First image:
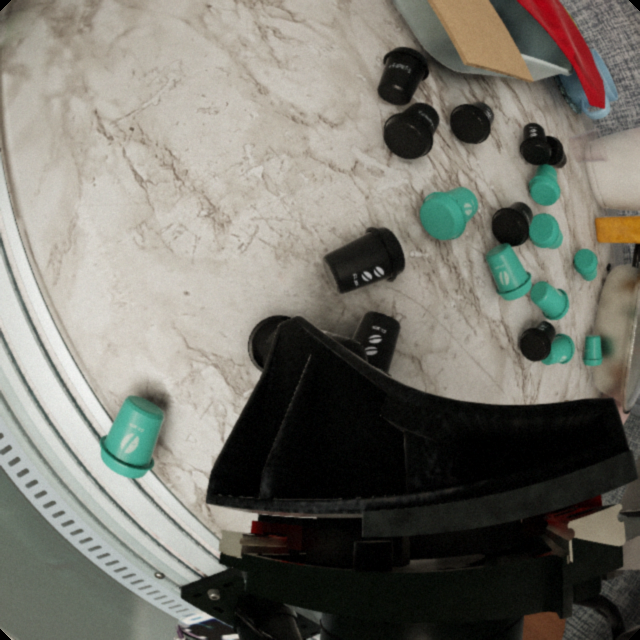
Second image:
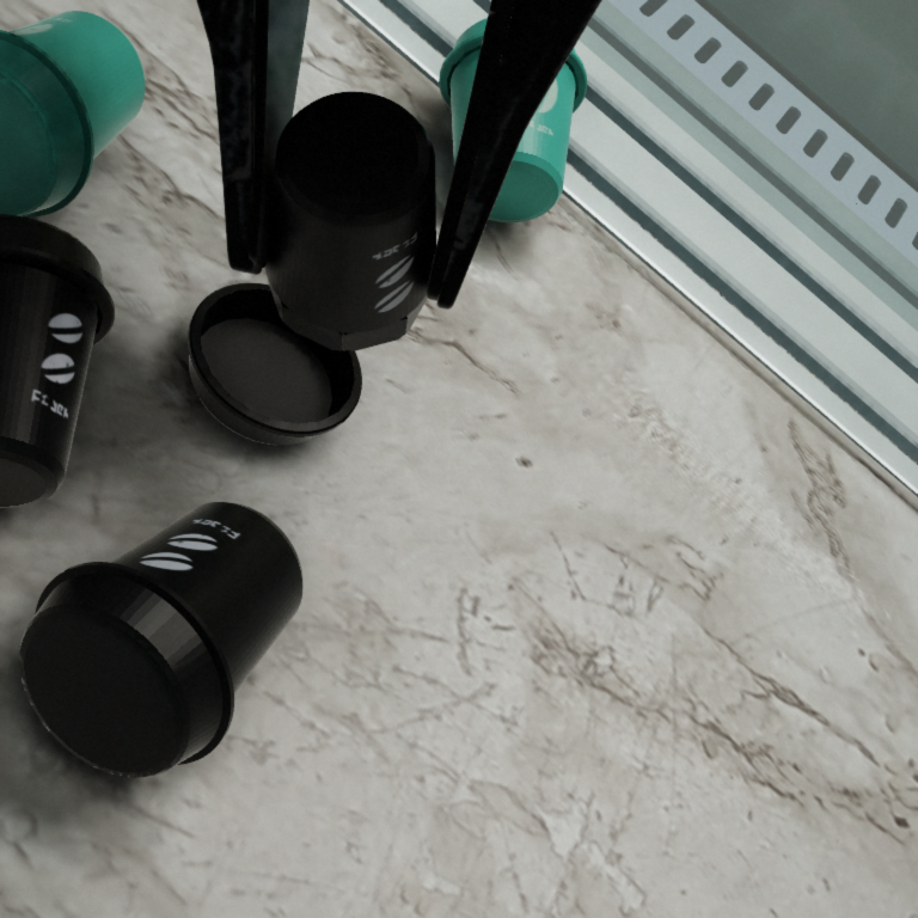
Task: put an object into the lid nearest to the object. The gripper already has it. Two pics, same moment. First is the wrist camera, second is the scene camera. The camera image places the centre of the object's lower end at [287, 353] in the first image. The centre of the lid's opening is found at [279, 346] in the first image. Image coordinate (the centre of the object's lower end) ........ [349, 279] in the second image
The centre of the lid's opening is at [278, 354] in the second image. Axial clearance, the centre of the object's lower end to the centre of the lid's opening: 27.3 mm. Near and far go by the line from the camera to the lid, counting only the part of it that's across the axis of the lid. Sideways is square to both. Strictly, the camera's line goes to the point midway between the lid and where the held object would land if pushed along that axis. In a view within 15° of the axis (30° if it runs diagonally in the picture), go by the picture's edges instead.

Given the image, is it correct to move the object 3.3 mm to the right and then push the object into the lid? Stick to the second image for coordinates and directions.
Not yet. That move goes the wrong way. Swing the object's back end 15 deg to the right and 22 deg away from the viewer, pivoting on its leading end. Shift the object 3.3 mm to the left. Then guide it straight in.
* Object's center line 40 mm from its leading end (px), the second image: [356, 154]
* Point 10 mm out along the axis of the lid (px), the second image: [298, 324]
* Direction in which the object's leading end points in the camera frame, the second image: [-0.09, 0.39, 0.92]
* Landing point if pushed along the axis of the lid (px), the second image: [292, 365]
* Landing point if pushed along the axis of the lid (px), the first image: [276, 341]
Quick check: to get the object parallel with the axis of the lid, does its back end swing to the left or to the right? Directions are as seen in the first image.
Left
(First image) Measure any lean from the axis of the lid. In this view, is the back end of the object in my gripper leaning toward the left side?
No
